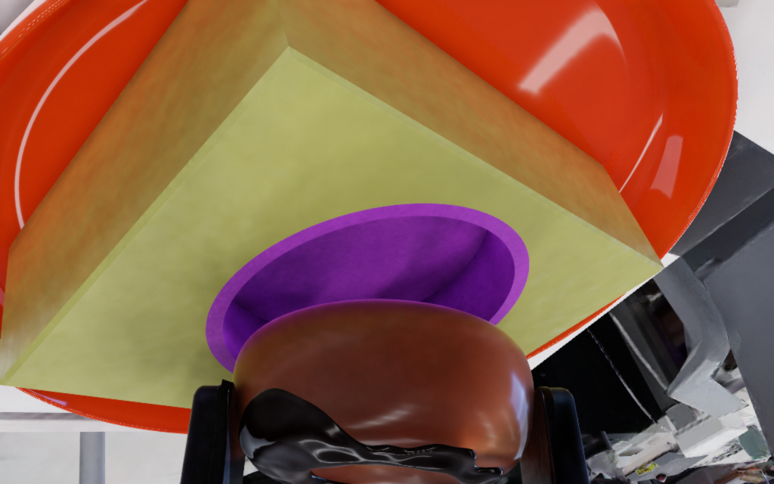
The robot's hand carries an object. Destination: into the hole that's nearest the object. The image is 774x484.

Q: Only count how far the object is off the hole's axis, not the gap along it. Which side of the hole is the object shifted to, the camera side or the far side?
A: The far side, 2.7 mm.
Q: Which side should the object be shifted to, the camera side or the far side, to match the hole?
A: The camera side, 2.7 mm.
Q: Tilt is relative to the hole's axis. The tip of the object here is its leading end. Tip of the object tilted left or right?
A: Right
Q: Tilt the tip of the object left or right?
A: Left
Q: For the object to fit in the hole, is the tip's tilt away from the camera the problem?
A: No
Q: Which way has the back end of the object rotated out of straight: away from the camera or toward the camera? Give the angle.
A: Away from the camera, 5°
